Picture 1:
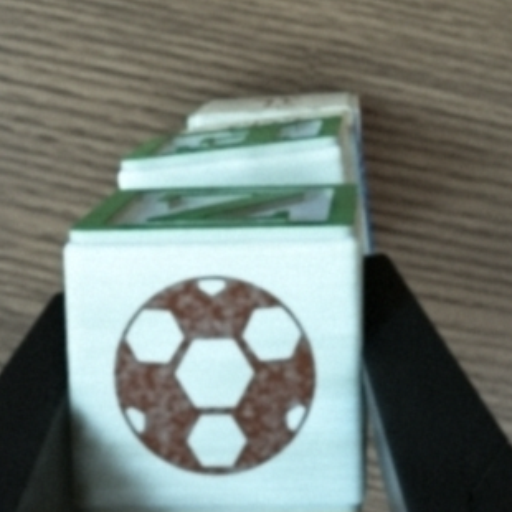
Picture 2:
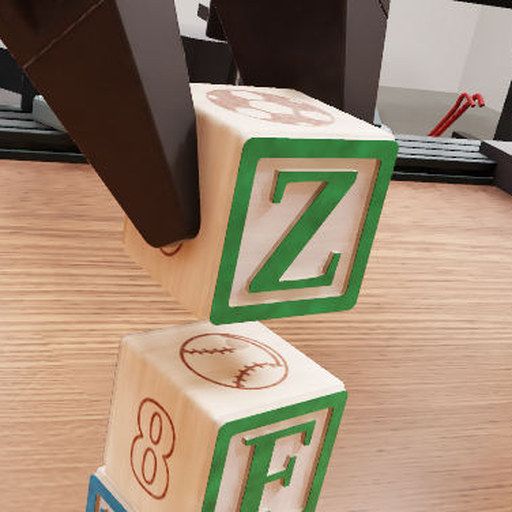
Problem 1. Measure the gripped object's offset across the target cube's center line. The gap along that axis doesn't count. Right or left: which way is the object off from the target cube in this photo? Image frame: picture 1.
It's off to the right.
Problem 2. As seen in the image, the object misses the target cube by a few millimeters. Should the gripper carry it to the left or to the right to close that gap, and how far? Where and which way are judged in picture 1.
To the left, 1.1 mm
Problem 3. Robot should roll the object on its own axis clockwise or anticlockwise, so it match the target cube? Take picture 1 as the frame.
anticlockwise
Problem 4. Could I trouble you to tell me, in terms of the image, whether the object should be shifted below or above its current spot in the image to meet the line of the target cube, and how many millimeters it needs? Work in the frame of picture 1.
Above, 2.8 mm
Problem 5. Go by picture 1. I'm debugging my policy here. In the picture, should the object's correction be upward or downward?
Upward
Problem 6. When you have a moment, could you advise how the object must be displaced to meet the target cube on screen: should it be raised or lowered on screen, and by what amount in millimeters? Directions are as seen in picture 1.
Raised, 2.8 mm
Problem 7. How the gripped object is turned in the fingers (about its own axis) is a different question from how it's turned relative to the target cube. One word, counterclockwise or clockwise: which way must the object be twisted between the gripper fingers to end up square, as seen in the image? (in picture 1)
counterclockwise
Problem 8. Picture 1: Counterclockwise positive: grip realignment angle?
+6°
